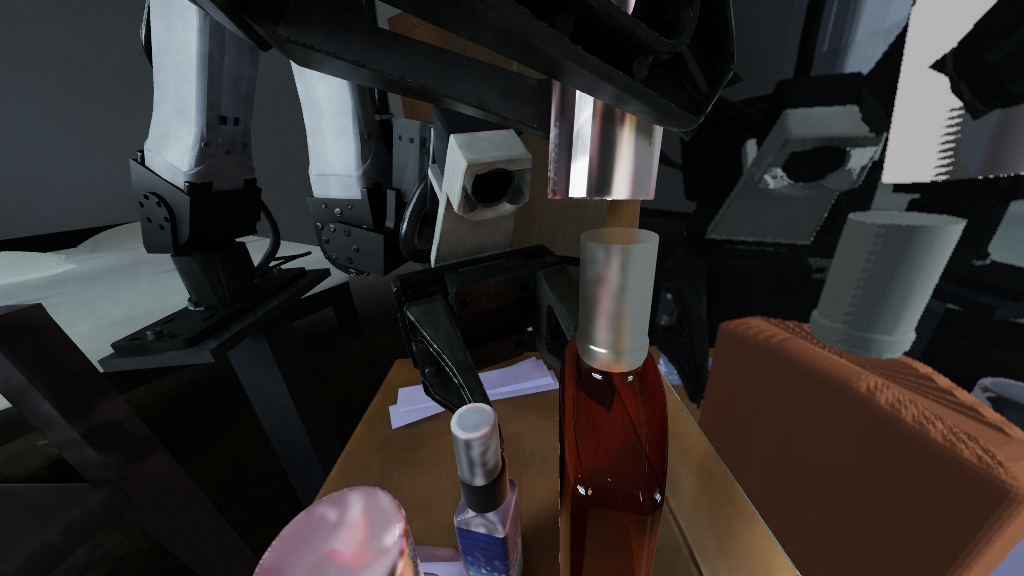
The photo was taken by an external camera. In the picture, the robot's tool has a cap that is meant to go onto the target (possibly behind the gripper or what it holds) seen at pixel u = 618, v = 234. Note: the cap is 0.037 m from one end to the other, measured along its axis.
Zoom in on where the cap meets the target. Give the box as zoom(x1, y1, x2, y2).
zoom(490, 40, 720, 270)
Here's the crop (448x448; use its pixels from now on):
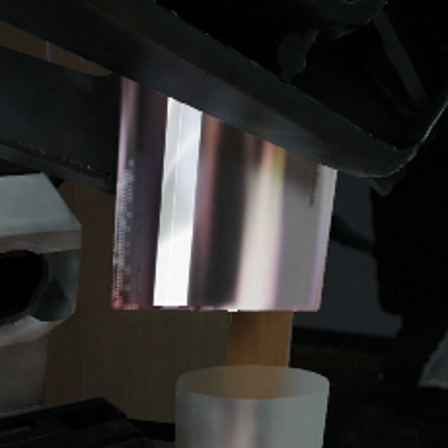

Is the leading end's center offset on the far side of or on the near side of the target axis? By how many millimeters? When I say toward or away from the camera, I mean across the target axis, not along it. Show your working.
Leading end at (211, 309), target at (249, 379)
Gap along the axis ≈ 9.1 mm
Pushed straight on, it lands at (208, 387)
Its miss has a component of 8.2 px to the near side
Scale that way ≈ 2.03 px/mm
Offset = 8.2 / 2.03 = 4.0 mm
So: near side, 4.0 mm

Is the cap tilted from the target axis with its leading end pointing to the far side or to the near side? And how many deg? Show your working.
If it were straight, the cap would be seen about 82° from end-on
It's seen about 90° from end-on
Its top leans 90 - 82 = 8° to the far side, so its leading end points to the near side
So: near side, 8°

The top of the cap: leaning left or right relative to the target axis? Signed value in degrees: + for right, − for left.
2

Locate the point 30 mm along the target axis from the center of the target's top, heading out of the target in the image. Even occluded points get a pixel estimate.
(268, 99)

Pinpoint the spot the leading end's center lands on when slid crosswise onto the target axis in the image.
(254, 303)

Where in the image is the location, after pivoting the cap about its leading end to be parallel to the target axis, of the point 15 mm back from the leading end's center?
(217, 163)
